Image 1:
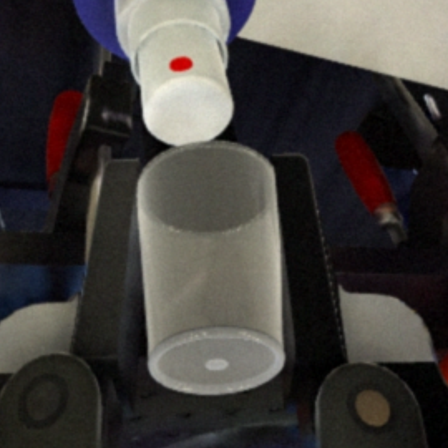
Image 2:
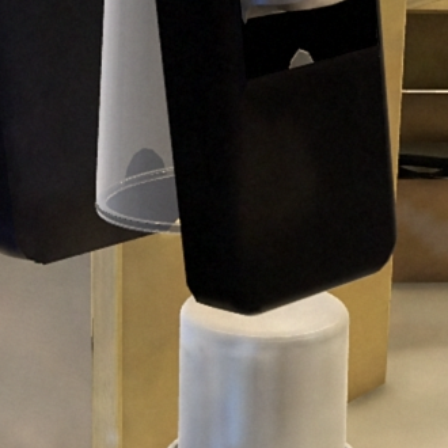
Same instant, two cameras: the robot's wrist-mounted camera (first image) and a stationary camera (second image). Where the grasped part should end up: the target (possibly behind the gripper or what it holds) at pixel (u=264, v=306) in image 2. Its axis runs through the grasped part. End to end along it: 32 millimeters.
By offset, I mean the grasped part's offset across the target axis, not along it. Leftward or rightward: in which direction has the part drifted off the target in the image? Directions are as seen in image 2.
Leftward

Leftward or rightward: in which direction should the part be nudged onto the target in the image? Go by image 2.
Rightward

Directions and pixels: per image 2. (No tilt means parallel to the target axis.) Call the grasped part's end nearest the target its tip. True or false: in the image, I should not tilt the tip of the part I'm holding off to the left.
False

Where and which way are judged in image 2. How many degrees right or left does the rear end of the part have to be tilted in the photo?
5° right.

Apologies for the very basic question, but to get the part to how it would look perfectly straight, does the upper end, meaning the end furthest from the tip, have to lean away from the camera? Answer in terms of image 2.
No

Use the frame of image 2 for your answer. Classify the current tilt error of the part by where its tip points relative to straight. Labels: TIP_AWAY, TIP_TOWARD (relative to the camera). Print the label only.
TIP_TOWARD

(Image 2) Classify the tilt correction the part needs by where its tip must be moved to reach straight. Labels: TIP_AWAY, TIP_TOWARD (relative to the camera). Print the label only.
TIP_AWAY

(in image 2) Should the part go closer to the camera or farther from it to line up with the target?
Farther
